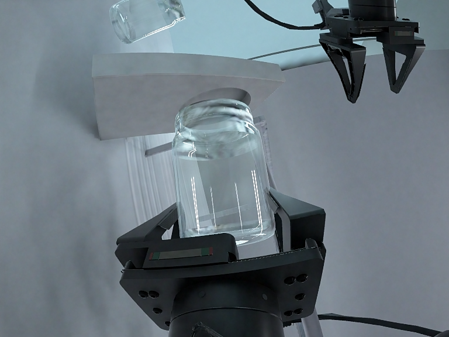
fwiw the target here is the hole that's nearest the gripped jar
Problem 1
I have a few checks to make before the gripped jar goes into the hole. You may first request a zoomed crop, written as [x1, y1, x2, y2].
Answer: [110, 40, 340, 270]
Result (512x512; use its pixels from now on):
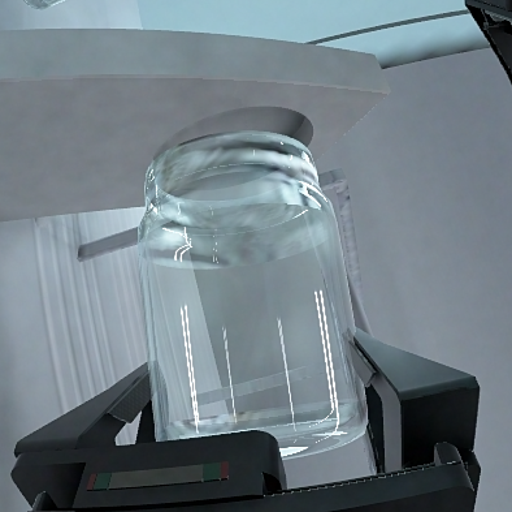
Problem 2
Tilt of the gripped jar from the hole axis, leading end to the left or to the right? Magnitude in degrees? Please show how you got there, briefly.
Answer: Leading end at (229, 171)
50 mm back along its center line: (244, 291)
If it were straight, that would be at (260, 288)
The difference has a component of 16.3 px to the left
At about 2.62 px/mm, that's 16.3 / 2.62 = 6.2 mm
Its tail end leans asin(6.2 / 50) = 7° that way, so its leading end points to the right
Answer: Right, 7°
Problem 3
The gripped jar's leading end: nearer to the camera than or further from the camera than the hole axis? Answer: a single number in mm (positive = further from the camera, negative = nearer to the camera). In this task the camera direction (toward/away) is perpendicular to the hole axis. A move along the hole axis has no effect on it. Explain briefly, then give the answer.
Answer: Leading end at (229, 171), hole at (233, 153)
Gap along the axis ≈ 11.5 mm
Pushed straight in, it lands at (222, 147)
Its miss has a component of 8.2 px nearer to the camera
Scale that way ≈ 1.05 px/mm
Offset = 8.2 / 1.05 = 7.8 mm
Answer: -7.8
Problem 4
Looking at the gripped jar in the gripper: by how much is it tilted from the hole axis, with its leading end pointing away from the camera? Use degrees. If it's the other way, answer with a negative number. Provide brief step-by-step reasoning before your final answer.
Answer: If it were straight, the gripped jar would be seen about 66° from end-on
It's seen about 65° from end-on
Its tail end leans 66 - 65 = 1° nearer to the camera, so its leading end points further from the camera
Answer: 1
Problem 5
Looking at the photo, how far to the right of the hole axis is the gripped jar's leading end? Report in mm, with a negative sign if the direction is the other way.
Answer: -3.7
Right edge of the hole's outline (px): (313, 132)
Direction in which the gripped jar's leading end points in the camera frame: [-0.13, -0.97, 0.21]
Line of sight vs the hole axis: 64°
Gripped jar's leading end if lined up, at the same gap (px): (239, 176)
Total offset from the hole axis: 8.7 mm
